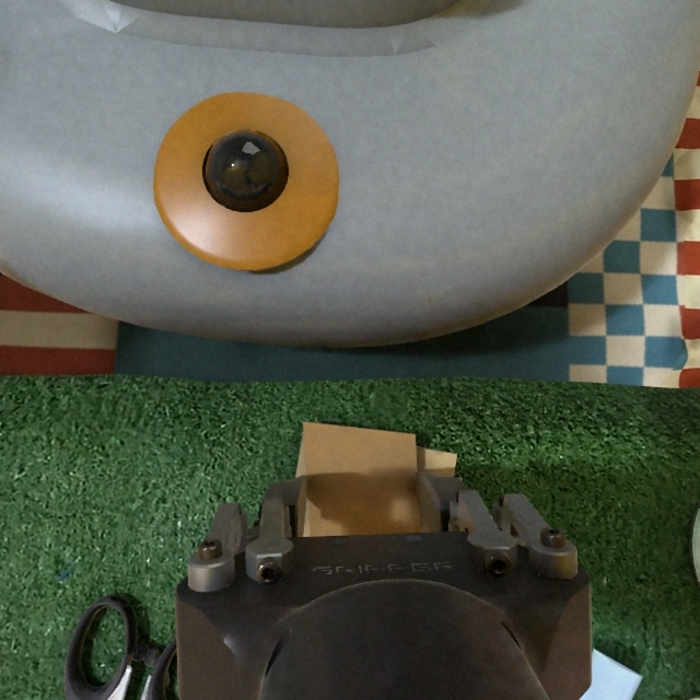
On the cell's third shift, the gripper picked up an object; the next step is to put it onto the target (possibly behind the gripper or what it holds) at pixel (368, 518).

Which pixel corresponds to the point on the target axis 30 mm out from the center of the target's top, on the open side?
[373, 537]
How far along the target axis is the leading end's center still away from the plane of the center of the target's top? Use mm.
Can't tell exactly when looking along the axis: probably 0 to 24 mm. A side view would settle it.
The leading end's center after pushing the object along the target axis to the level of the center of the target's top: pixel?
[359, 483]
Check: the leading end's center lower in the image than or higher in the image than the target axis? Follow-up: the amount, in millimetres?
16.0 mm higher
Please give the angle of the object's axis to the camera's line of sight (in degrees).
11
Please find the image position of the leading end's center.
[360, 484]
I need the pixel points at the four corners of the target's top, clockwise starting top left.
[303, 425], [458, 451], [435, 614], [275, 588]
